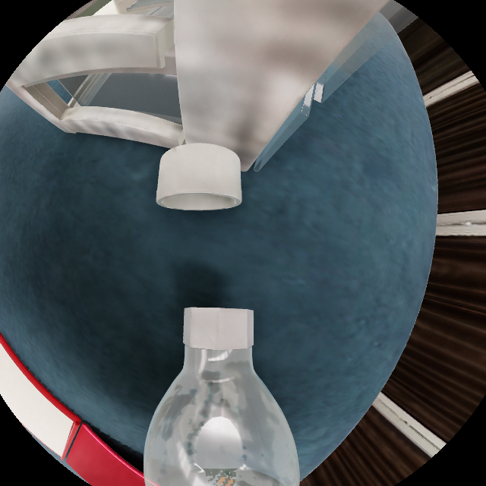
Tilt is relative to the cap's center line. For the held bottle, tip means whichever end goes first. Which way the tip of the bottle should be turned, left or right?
It should be turned to the left.

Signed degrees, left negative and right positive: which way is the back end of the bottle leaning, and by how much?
-5°

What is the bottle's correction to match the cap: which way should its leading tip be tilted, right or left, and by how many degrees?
Left, 5 degrees

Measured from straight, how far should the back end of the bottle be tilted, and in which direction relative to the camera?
22°, away from the camera

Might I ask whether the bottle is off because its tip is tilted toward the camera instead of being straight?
No

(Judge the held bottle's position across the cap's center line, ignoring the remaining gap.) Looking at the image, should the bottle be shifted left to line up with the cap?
Yes
